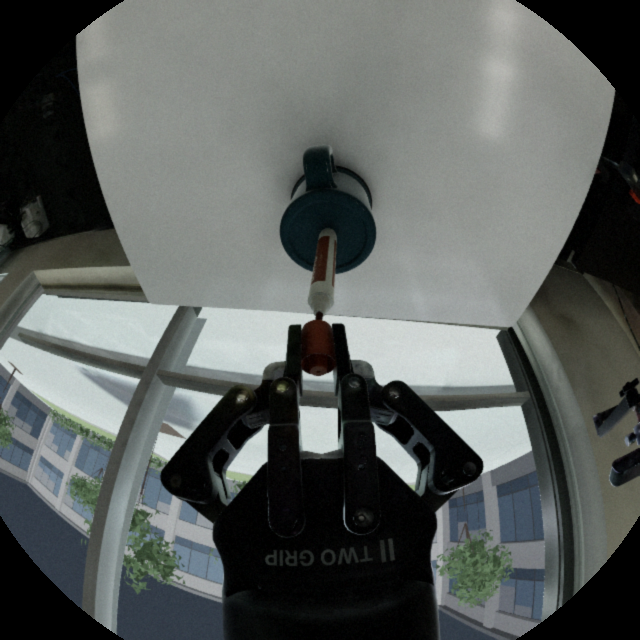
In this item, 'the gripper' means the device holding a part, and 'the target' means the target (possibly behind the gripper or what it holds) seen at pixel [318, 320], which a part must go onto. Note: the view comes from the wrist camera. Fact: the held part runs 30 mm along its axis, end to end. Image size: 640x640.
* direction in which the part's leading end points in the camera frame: [-0.03, -0.67, 0.74]
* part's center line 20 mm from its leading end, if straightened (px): (314, 358)
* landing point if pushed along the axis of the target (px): (318, 318)
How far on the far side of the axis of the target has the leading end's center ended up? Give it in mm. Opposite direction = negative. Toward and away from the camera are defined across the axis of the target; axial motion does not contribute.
-1.5
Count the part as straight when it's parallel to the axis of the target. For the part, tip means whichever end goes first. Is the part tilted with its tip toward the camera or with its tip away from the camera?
It's tilted 5° with its tip away from the camera.
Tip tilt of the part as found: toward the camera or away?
As found, the tip is tilted 5° away from the camera.
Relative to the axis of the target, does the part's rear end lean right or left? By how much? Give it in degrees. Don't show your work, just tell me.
6 degrees right
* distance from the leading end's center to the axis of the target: 1.5 mm
